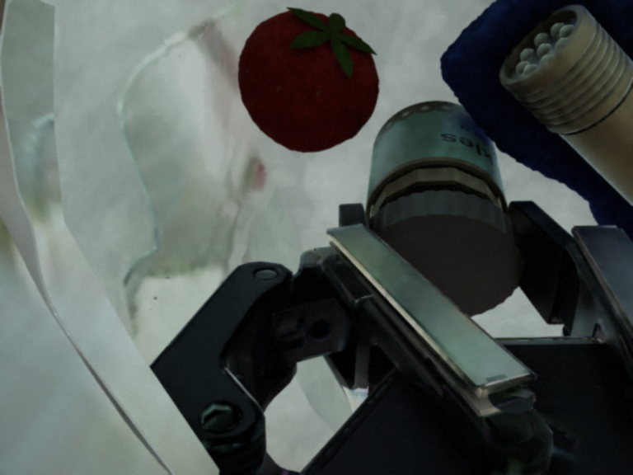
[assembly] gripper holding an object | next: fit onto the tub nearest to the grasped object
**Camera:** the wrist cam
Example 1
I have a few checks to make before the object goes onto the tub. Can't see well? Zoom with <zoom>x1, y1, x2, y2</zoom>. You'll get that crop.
<zoom>360, 150, 580, 370</zoom>
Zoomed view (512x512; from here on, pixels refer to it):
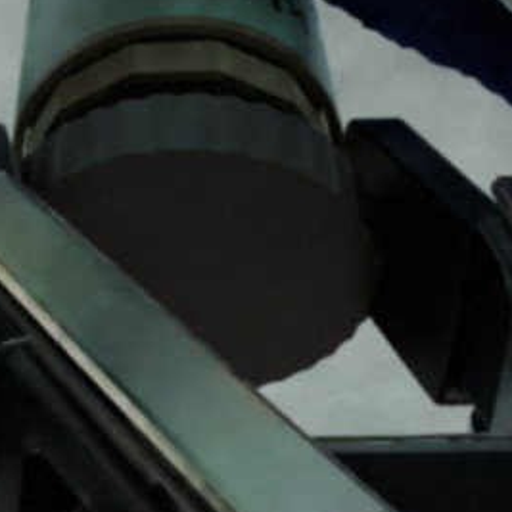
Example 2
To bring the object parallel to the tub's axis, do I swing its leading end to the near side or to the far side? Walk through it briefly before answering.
If it were straight, the object would be seen about 41° from end-on
It's seen about 47° from end-on
Its back end leans 47 - 41 = 6° to the far side, so its leading end points to the near side
So: far side
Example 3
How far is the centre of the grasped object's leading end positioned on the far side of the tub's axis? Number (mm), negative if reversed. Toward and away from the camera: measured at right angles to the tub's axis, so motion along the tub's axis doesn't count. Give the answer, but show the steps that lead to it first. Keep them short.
Leading end at (178, 231), tub at (174, 197)
Gap along the axis ≈ 7.7 mm
Pushed straight on, it lands at (177, 194)
Its miss has a component of 2.9 px to the near side
Scale that way ≈ 5.56 px/mm
Offset = 2.9 / 5.56 = 0.5 mm
So: -0.5
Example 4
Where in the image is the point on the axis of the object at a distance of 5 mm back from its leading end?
(179, 258)
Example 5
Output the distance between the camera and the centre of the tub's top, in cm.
17.6 cm
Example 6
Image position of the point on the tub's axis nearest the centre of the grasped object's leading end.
(176, 234)
